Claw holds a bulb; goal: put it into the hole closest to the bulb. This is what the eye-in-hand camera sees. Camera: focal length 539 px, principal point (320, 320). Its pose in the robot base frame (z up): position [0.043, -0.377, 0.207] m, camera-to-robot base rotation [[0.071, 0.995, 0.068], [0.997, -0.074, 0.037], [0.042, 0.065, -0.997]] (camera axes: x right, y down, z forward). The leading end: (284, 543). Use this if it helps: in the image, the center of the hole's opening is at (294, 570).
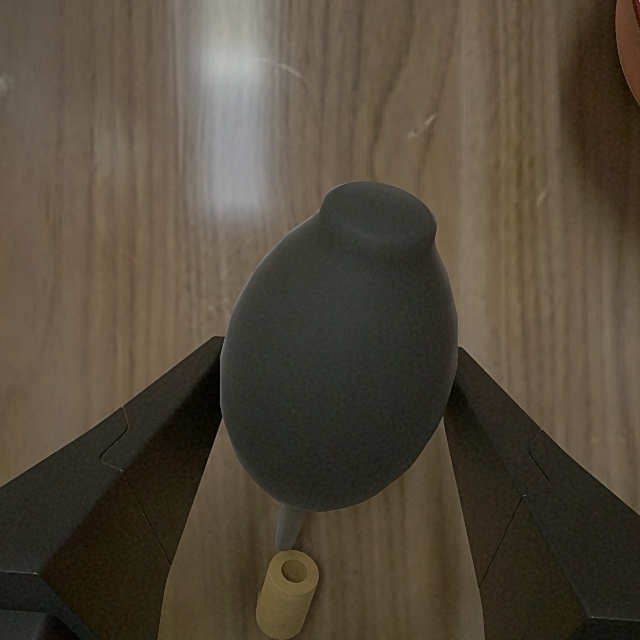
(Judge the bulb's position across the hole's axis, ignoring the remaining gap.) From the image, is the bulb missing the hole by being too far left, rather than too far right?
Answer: Yes
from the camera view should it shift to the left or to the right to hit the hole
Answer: to the right
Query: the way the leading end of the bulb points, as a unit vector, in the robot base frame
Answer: [0.76, -0.20, -0.62]
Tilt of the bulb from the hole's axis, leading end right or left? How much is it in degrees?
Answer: 0°
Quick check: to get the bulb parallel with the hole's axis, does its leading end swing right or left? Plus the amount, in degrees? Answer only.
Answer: 0°
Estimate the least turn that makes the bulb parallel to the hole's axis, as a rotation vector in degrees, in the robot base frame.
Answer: [-6, -15, -2]
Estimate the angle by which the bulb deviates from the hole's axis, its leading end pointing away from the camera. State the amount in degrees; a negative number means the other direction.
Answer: +16
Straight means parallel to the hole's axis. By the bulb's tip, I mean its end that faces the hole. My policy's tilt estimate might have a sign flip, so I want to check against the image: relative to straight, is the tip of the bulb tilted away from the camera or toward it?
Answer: The tip is tilted away from the camera.
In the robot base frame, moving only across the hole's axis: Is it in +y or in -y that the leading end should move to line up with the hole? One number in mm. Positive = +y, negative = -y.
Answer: +5.9
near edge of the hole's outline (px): (291, 582)
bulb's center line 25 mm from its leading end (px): (294, 507)
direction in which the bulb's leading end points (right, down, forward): [-0.17, 0.73, 0.66]
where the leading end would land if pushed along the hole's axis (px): (277, 566)
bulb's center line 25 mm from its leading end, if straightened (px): (300, 490)
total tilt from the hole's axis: 16°
